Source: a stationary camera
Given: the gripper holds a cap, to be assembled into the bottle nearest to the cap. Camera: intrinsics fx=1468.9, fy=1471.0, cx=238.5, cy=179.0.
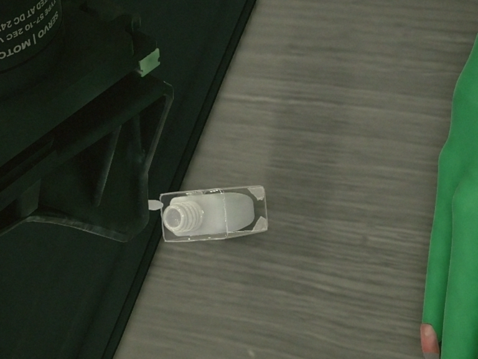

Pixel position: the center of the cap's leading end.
(160,205)

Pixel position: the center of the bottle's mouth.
(173,218)

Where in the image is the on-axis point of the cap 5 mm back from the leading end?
(153,205)

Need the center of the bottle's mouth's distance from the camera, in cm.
57.3 cm

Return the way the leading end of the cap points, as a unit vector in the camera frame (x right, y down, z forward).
[0.54, 0.05, 0.84]

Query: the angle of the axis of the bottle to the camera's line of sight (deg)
37°

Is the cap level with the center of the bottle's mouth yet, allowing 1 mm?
yes

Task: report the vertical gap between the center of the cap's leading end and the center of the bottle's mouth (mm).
0.6 mm

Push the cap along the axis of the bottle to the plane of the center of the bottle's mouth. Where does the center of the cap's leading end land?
(161,205)

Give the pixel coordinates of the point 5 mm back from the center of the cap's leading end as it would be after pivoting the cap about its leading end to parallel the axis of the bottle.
(153,206)

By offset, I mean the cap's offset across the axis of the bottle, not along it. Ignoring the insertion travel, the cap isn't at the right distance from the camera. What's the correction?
Bring it closer to the camera.

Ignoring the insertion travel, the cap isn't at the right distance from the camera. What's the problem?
It's too far from the camera.

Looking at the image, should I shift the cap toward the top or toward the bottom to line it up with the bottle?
Shift it toward the bottom of the image.

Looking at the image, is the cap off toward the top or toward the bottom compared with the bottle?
It's off toward the top of the image.

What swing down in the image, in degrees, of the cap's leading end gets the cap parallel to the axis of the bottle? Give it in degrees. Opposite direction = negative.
-6

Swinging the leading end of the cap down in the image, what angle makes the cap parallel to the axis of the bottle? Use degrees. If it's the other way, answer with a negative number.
-6
